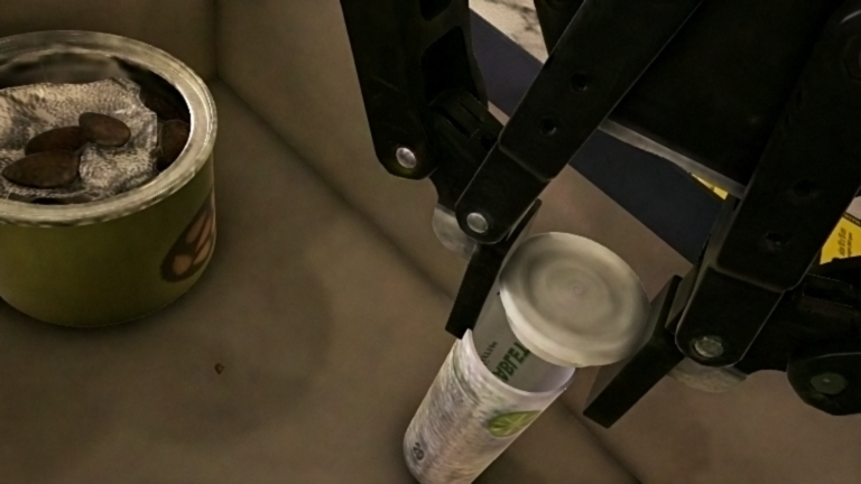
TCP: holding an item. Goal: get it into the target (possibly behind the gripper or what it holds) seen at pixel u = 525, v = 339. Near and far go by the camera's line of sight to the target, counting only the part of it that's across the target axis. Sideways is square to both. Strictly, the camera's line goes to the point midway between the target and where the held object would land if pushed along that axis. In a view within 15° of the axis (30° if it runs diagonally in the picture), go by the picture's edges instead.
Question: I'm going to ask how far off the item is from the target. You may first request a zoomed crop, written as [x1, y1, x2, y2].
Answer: [430, 190, 670, 430]
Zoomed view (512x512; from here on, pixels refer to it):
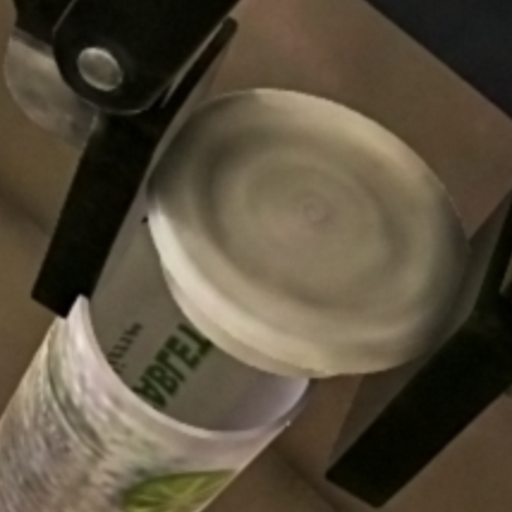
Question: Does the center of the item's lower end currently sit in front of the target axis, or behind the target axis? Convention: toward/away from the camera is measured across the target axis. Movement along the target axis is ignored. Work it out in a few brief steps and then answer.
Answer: Leading end at [278, 267], target at [202, 318]
Gap along the axis ≈ 10.1 mm
Pushed straight in, it lands at [243, 311]
Its miss has a component of 30.8 px away from the viewer
Scale that way ≈ 6.78 px/mm
Offset = 30.8 / 6.78 = 4.5 mm
Answer: Behind
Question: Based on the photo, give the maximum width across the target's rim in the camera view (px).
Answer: 245
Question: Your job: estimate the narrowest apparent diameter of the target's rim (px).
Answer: 191
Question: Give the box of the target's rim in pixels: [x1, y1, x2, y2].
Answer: [87, 218, 315, 432]
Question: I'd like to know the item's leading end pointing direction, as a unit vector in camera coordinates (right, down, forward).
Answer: [-0.18, 0.64, 0.74]
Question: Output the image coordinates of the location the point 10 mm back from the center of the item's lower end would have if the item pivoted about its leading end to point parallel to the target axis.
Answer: [316, 219]
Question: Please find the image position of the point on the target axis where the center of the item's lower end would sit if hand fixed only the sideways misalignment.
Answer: [235, 274]
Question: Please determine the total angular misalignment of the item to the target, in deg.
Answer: 4
